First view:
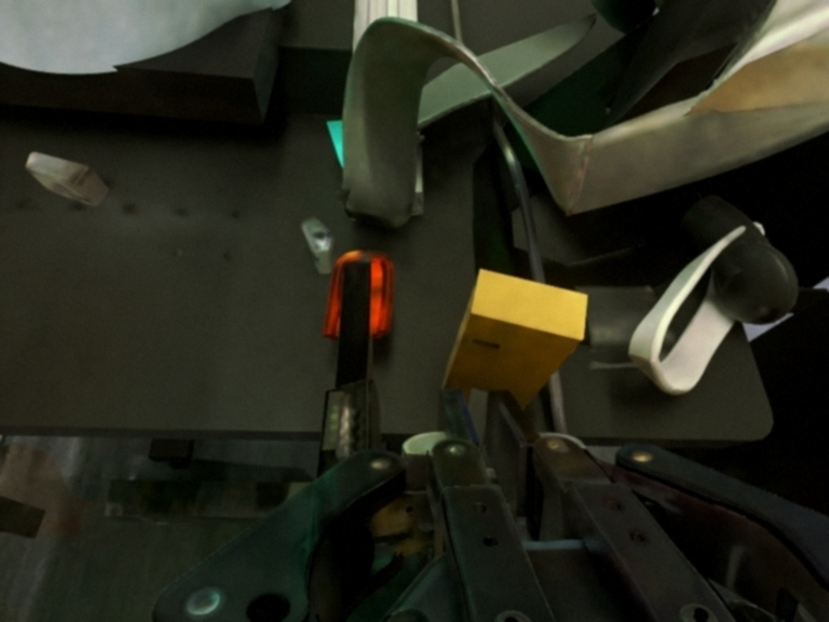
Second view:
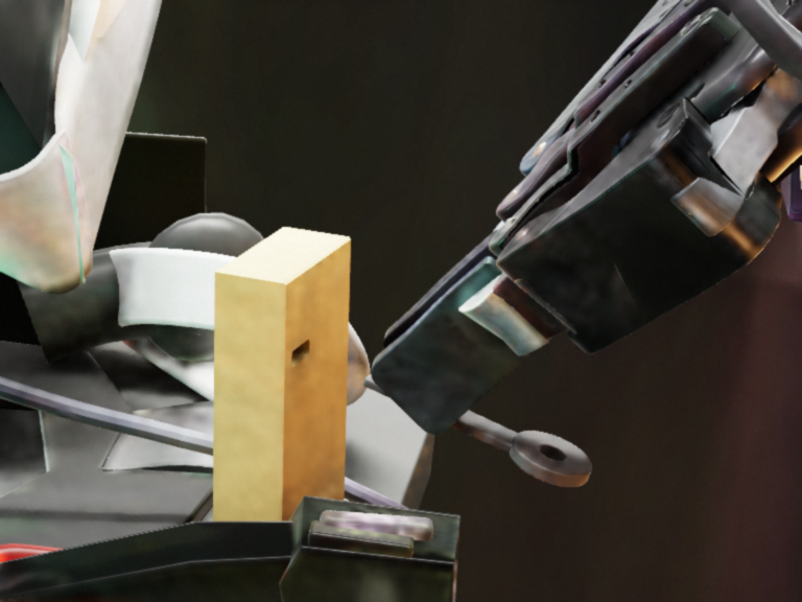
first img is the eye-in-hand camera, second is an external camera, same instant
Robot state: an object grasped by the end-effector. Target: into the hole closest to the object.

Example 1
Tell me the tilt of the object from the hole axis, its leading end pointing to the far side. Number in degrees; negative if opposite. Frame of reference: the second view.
-8

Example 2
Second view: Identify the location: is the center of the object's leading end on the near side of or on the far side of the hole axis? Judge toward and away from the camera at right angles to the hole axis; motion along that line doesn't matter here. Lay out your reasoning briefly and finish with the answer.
The second view: leading end at (369, 376), hole at (300, 353)
The first view: leading end at (482, 390), hole at (486, 343)
Let g be the gap along the axis, d the offset away from the second view's camera, and s the offset downward in the second view
s ≈ 2.3 mm
In the second view it looks 15.6 mm out along the axis: 0.93 g + 0.38 d = 15.6
In the first view it looks 1.6 mm across the axis (right is positive): 0.87 d - 0.49 s = 1.6
Solving: g = 15.5 mm, d = 3.1 mm
Answer: far side

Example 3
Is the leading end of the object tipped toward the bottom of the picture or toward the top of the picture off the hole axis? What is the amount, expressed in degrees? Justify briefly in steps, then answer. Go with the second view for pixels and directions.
Leading end at (369, 376)
50 mm back along its center line: (577, 472)
If it were straight, that would be at (588, 414)
The difference has a component of 59.4 px toward the bottom of the picture
At about 4.73 px/mm, that's 59.4 / 4.73 = 12.6 mm
Its back end leans asin(12.6 / 50) = 15° that way, so its leading end points toward the top of the picture
Answer: up, 15°
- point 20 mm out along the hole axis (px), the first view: (475, 397)
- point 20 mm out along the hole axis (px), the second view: (385, 368)
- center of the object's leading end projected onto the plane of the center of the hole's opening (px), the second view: (304, 364)
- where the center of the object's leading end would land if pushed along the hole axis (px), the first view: (489, 349)

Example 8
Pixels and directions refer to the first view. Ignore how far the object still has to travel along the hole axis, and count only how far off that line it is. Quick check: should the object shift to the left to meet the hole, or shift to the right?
It should shift to the left.
